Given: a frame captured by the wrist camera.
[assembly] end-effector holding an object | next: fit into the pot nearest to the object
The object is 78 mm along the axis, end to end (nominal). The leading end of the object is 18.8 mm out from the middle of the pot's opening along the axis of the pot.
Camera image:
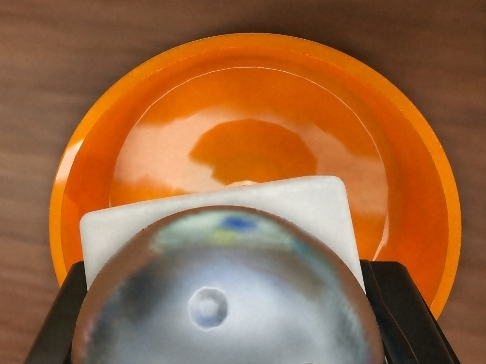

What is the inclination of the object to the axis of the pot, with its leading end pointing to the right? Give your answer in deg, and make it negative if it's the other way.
1
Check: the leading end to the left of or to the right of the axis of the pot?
Left
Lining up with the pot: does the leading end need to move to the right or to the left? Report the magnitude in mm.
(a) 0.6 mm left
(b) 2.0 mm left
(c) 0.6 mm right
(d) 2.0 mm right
d
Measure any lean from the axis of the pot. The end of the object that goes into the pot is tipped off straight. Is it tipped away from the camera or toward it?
away
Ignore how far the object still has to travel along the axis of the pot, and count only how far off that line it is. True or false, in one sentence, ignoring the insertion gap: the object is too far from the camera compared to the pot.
True, it is too far from the camera.
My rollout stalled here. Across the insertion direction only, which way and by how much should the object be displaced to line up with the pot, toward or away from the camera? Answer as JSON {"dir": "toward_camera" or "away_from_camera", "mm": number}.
{"dir": "toward_camera", "mm": 0.7}
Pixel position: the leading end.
(239, 279)
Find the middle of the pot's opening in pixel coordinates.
(248, 239)
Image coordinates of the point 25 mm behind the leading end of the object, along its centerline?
(236, 296)
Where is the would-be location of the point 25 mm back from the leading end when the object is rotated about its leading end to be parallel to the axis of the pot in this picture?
(238, 351)
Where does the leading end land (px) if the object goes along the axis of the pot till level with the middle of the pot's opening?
(239, 242)
